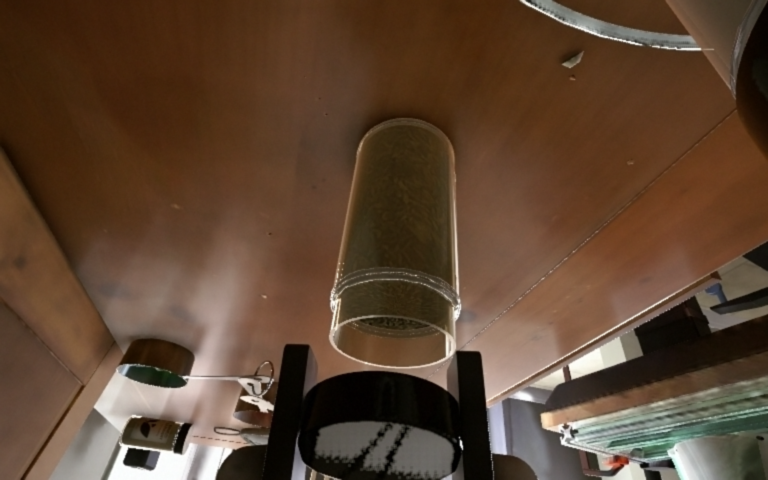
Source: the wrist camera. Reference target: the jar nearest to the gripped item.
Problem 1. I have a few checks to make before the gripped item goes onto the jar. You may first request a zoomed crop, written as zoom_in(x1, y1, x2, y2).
zoom_in(250, 220, 480, 450)
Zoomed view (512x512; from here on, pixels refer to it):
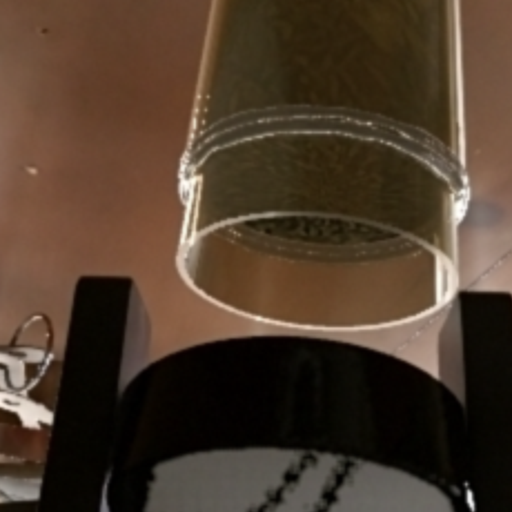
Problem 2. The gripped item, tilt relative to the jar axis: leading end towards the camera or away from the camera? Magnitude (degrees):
11° away
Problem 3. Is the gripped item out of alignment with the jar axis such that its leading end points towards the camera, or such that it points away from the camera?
Away
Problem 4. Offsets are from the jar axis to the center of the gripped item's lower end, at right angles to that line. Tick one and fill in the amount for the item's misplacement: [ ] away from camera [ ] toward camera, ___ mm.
Away from camera, 2 mm
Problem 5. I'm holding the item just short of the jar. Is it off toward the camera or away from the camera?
It's off away from the camera.
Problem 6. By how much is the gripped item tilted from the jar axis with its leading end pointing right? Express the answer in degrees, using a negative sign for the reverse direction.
-1
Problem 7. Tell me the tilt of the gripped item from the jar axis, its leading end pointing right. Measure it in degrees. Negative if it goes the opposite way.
-1
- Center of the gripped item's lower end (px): [292, 427]
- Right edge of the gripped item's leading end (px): [466, 439]
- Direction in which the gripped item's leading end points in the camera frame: [0.05, -0.66, 0.75]
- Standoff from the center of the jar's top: 20 mm
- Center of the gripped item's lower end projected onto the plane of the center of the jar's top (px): [304, 281]
